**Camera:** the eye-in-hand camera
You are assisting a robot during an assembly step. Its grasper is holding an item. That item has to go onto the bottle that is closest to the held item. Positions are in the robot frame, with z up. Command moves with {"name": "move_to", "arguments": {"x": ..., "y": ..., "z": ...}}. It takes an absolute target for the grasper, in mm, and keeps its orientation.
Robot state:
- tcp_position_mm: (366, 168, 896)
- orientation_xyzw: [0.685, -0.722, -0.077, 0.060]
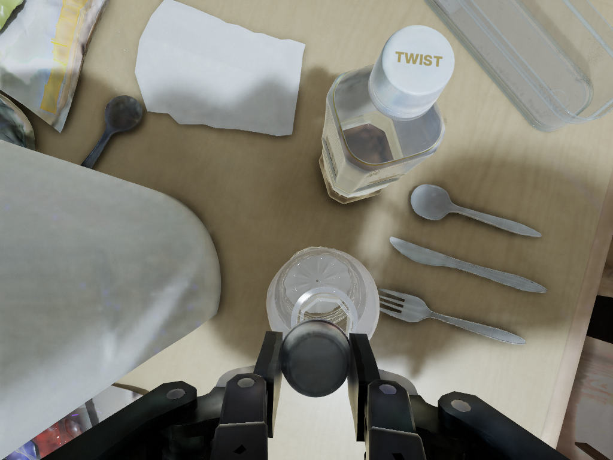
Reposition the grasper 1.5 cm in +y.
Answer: {"name": "move_to", "arguments": {"x": 366, "y": 183, "z": 896}}

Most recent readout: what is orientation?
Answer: [0.685, -0.722, -0.077, 0.060]
